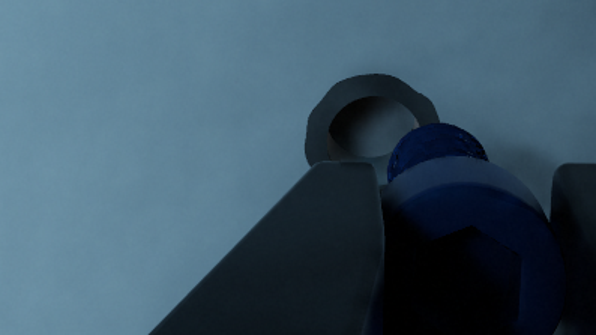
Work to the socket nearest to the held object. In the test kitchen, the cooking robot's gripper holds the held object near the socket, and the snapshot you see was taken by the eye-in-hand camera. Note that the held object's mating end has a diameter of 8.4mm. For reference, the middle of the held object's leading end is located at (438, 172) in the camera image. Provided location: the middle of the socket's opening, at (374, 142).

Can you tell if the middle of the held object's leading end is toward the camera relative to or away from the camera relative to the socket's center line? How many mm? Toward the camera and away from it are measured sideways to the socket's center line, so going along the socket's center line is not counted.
Toward, 2.2 mm
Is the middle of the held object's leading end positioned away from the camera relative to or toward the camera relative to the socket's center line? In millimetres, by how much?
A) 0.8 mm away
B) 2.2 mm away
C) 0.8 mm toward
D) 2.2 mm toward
D
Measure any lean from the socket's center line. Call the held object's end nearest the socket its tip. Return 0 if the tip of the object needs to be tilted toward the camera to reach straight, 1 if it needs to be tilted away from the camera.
0
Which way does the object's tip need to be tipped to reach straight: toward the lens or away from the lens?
Toward the lens, by 5°.
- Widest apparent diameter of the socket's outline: 96 px
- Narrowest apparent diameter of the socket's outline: 91 px
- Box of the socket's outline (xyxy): [327, 96, 422, 188]
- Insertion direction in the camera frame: [0.01, -0.14, 0.99]
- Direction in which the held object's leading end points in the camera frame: [0.03, -0.07, 1.00]
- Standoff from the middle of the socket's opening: 18.8 mm
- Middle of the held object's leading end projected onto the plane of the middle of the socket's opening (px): (421, 109)
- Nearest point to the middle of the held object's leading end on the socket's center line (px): (385, 210)
